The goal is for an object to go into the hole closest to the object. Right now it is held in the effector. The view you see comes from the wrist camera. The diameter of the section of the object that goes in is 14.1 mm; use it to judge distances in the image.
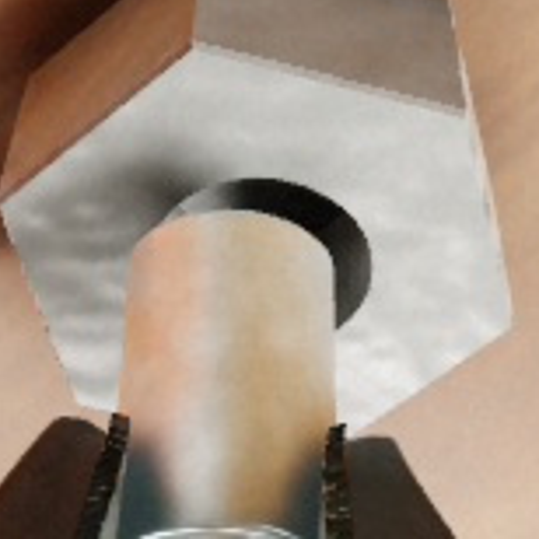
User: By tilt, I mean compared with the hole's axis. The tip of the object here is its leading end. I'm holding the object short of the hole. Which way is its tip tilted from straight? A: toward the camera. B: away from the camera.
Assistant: A
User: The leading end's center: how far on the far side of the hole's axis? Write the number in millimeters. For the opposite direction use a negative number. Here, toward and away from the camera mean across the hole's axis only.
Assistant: -5
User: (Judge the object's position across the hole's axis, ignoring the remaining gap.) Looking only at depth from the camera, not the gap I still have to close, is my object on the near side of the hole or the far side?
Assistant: It's on the near side.
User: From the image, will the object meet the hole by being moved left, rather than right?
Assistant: No
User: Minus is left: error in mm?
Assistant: -2 mm
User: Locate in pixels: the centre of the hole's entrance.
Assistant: (260, 268)
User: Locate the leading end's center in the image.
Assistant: (231, 262)
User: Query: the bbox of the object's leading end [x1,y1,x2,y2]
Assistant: [129, 205, 332, 314]
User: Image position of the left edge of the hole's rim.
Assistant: (147, 263)
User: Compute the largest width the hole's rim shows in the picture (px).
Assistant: 224
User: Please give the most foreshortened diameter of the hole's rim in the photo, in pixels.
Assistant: 175
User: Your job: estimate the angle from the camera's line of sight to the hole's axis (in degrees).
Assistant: 41
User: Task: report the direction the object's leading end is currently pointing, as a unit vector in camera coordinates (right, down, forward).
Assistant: [0.01, -0.70, 0.71]
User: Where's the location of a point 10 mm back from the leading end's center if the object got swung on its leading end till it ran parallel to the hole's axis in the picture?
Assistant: (225, 369)
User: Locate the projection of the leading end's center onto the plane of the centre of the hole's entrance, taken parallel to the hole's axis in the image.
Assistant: (234, 216)
